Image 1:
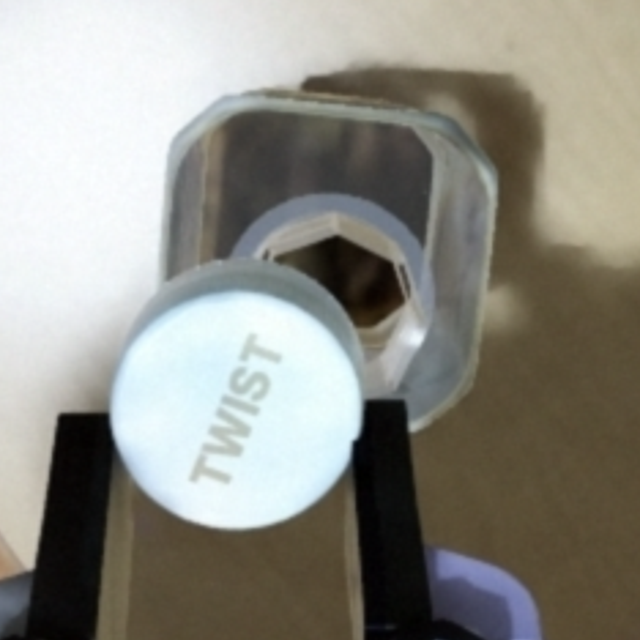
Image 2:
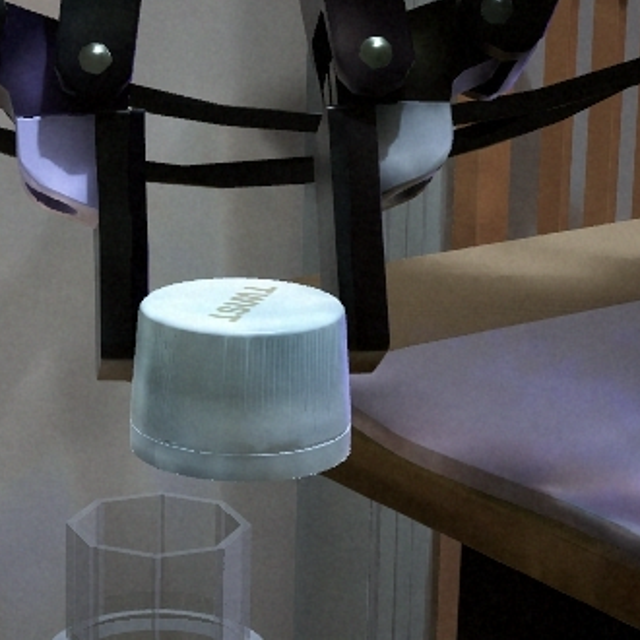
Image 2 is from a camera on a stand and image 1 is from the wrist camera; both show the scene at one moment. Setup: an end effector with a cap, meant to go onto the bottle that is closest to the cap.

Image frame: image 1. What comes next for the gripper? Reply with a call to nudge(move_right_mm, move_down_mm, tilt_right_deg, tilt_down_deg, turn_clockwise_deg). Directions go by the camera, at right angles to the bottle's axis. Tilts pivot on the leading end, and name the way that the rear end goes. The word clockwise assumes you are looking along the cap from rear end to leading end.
nudge(12.0, -5.7, 0, 0, 0)
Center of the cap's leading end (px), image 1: (243, 376)
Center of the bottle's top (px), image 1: (331, 320)
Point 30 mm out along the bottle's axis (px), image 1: (337, 363)
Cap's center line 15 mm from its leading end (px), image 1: (237, 402)
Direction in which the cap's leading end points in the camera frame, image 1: [-0.05, -0.20, 0.98]
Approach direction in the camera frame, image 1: [-0.06, -0.20, 0.98]
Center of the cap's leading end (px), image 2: (240, 445)
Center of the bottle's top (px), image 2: (159, 523)
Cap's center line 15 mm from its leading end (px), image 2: (242, 346)
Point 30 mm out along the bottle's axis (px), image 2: (161, 325)
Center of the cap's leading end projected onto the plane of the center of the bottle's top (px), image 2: (238, 508)
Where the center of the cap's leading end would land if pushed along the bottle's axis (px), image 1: (245, 361)
